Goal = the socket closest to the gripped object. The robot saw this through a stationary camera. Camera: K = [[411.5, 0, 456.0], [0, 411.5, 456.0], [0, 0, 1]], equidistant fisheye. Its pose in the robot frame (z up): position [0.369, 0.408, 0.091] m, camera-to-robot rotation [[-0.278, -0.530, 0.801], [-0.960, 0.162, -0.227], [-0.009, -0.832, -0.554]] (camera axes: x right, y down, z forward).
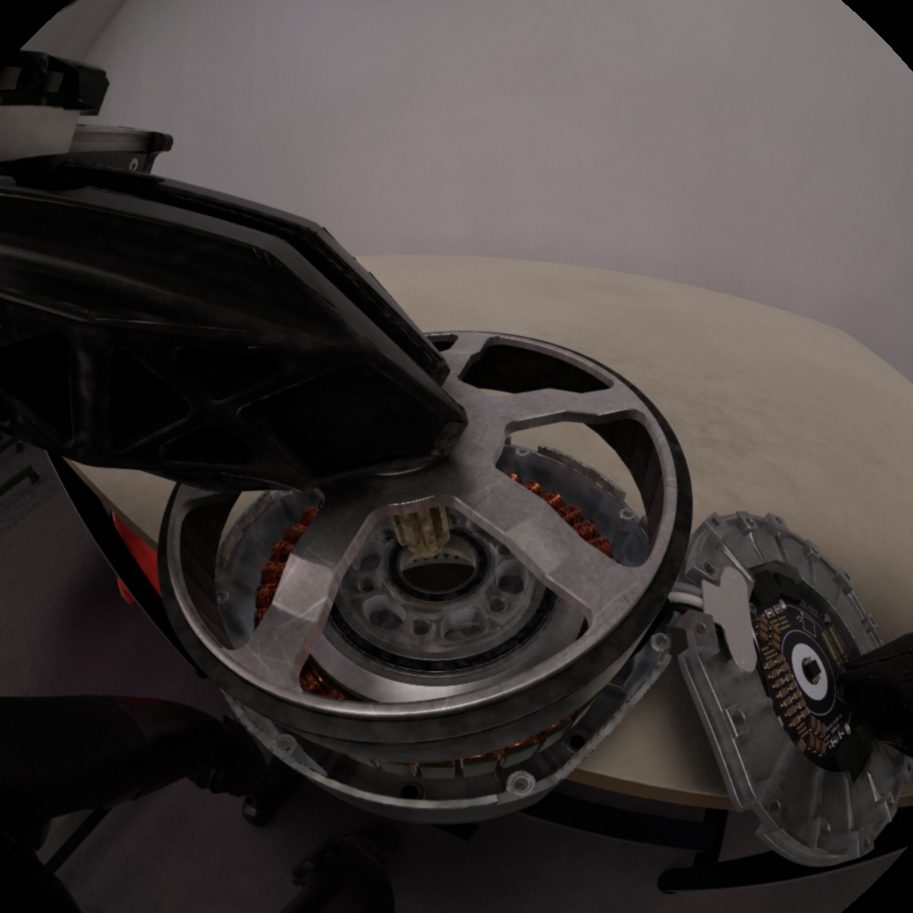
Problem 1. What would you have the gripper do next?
Swing the gripped object's tail end 6° right and 6° away from the camera, pivoting on its bottom. Move the gripped object 1.7 mm right and 1.8 mm towards the camera. Then slide it straight in.
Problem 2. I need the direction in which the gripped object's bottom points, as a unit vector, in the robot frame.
[0.09, -0.12, -0.99]
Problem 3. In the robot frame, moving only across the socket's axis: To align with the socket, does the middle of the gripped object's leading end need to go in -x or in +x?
-x
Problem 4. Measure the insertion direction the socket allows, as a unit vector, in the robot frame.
[0.00, 0.00, -1.00]
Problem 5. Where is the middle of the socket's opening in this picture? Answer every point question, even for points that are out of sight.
[437, 560]
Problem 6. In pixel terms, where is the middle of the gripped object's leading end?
[428, 545]
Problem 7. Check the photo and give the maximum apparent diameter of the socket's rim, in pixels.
76
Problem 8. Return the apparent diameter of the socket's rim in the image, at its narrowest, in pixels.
56
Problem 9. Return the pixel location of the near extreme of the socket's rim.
[440, 590]
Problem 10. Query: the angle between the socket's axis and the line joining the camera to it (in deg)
42
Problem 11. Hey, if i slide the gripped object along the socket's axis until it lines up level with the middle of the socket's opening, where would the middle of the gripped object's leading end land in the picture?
[428, 554]
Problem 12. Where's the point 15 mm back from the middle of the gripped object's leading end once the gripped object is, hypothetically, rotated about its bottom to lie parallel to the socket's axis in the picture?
[423, 485]
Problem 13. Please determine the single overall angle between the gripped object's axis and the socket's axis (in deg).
9
